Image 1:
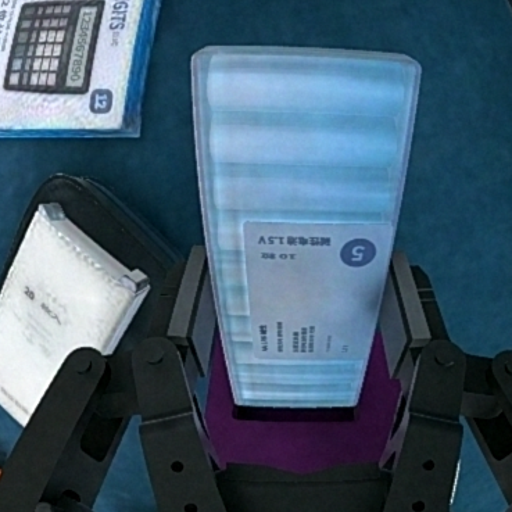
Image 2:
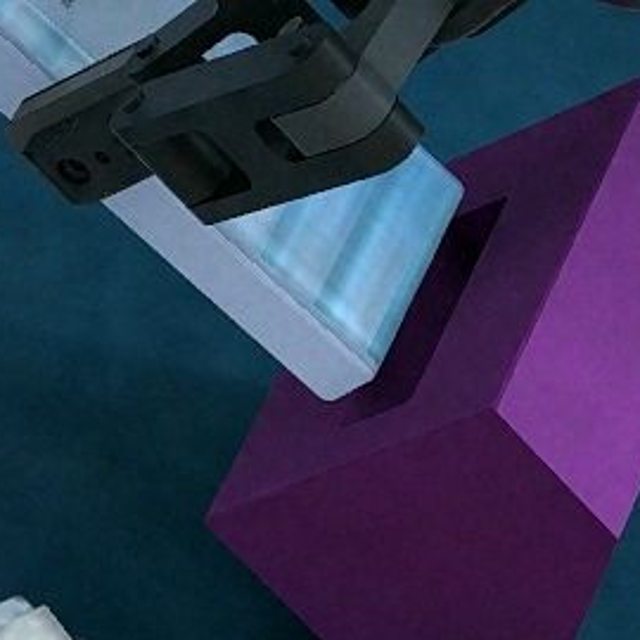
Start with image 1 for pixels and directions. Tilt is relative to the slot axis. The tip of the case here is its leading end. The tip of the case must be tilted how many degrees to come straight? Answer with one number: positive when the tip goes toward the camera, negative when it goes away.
-4.6°
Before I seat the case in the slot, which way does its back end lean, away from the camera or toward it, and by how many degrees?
Away from the camera, by 4.6 degrees.
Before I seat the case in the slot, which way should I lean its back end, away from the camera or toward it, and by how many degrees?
Toward the camera, by 4.6 degrees.
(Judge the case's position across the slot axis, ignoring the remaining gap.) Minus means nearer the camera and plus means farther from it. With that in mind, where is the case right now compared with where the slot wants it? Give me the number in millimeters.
+2.3 mm
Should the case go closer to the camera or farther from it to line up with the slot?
Closer
